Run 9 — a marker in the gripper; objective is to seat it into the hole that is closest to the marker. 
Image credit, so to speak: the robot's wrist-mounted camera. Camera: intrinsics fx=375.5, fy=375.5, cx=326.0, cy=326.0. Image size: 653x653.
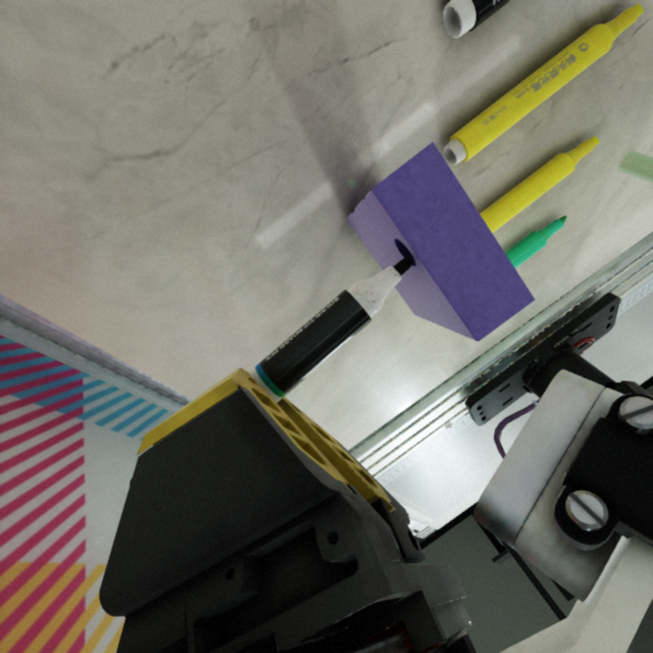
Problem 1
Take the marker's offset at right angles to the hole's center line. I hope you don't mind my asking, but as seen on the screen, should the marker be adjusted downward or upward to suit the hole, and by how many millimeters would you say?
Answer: Upward, 3 mm

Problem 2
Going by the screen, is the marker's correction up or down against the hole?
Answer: The correction is up on the screen.

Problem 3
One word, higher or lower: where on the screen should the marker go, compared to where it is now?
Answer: higher

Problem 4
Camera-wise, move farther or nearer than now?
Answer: Farther

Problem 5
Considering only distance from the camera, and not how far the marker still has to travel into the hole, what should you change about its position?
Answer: Move it farther from the camera

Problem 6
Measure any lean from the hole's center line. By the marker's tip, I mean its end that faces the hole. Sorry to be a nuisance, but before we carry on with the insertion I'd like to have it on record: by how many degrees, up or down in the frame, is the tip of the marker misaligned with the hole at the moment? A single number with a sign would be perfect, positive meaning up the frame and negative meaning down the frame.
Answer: +3.6°
